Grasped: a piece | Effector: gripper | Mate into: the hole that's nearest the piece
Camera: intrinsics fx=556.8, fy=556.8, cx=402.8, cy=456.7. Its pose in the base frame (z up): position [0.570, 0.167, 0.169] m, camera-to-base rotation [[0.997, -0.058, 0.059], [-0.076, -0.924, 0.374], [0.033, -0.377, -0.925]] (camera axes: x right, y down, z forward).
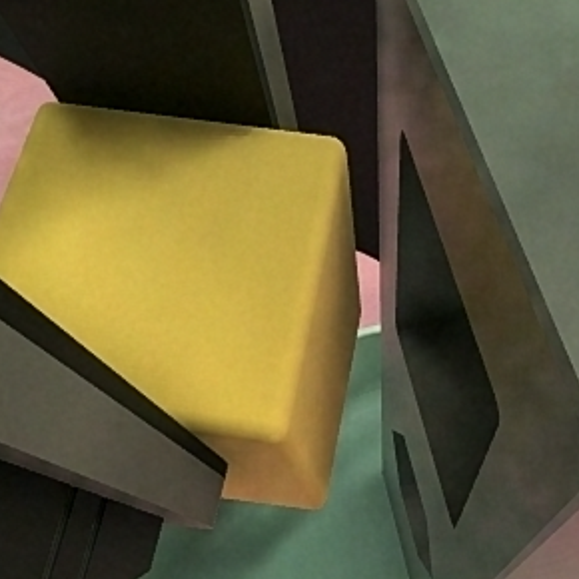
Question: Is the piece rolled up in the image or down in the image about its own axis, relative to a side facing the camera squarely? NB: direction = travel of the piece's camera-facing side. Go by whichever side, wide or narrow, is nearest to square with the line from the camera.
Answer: Up

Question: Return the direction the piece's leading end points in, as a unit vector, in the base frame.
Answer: [0.98, -0.22, 0.00]

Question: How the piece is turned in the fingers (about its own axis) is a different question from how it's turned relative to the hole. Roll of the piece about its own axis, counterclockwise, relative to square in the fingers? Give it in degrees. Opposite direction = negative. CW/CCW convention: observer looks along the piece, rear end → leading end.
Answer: 1

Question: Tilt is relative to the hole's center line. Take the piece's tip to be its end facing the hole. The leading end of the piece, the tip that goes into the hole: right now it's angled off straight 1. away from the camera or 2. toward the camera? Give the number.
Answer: 2

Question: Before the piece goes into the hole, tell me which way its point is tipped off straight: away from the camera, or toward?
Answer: Toward

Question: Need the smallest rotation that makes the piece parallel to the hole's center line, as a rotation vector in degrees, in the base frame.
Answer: [0, 0, 23]

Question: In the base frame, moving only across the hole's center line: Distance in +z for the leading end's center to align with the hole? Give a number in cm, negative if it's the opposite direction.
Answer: -0.09

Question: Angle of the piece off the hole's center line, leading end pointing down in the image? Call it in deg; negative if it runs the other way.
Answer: 19

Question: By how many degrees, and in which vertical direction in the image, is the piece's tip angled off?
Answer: 19° down

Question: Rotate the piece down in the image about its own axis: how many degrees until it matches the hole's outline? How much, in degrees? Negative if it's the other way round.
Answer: -7
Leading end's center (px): (335, 355)
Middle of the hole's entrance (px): (431, 357)
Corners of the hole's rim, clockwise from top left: (400, 123), (504, 414), (454, 531), (394, 329)
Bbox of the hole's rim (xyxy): [394, 123, 504, 531]
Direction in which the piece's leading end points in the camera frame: [0.99, 0.15, -0.02]
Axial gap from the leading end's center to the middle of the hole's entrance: 1.12 cm
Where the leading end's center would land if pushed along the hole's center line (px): (427, 338)
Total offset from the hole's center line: 0.24 cm
